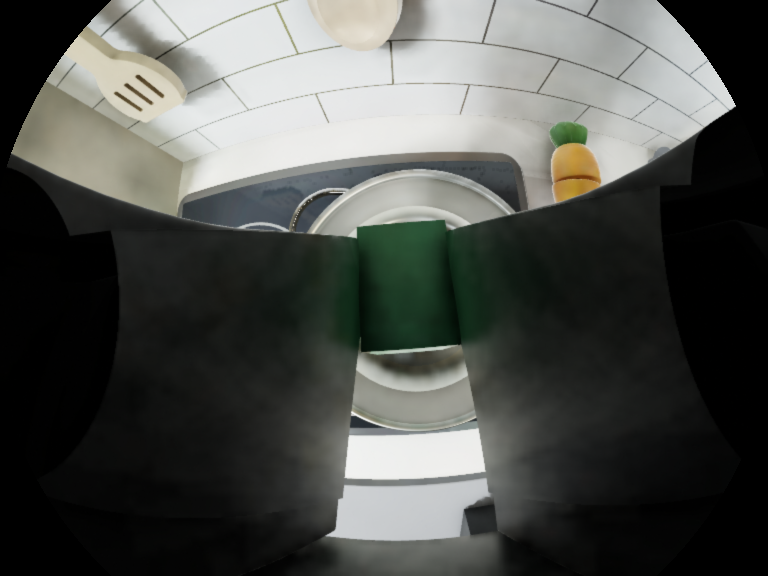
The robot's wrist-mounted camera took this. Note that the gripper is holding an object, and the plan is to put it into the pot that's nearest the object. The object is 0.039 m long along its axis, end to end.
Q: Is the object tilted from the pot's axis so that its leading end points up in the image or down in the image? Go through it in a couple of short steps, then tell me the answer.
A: Leading end at (406, 308)
30 mm back along its center line: (406, 289)
If it were straight, that would be at (408, 315)
The difference has a component of 25.4 px up in the image
At about 3.37 px/mm, that's 25.4 / 3.37 = 7.5 mm
Its back end leans asin(7.5 / 30) = 14° that way, so its leading end points down in the image
Final answer: Down

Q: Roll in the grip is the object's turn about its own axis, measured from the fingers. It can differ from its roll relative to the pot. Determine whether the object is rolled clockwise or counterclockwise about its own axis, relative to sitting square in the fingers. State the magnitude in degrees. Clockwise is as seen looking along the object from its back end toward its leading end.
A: Counterclockwise, 1 deg

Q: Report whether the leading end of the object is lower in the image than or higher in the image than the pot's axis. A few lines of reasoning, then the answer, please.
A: Leading end at (406, 308), pot at (423, 303)
Gap along the axis ≈ 5.3 mm
Pushed straight in, it lands at (406, 307)
Its miss has a component of 3.3 px down in the image
Scale that way ≈ 2.35 px/mm
Offset = 3.3 / 2.35 = 1.4 mm
Final answer: Lower

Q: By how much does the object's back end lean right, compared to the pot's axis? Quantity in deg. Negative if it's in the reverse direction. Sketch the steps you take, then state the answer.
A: Leading end at (406, 308)
30 mm back along its center line: (406, 289)
If it were straight, that would be at (408, 315)
The difference has a component of 1.8 px left
At about 3.37 px/mm, that's 1.8 / 3.37 = 0.5 mm
Its back end leans asin(0.5 / 30) = 1° that way, so its leading end points right
Final answer: -1

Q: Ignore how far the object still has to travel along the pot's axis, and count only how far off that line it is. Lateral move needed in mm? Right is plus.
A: 7.1 mm

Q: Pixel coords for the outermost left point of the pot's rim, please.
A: (292, 302)

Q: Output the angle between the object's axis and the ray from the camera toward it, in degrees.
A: 11 deg

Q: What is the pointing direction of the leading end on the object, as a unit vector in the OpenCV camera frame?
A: [0.08, 0.26, 0.96]

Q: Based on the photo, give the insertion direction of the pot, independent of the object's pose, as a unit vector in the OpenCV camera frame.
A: [0.07, 0.00, 1.00]
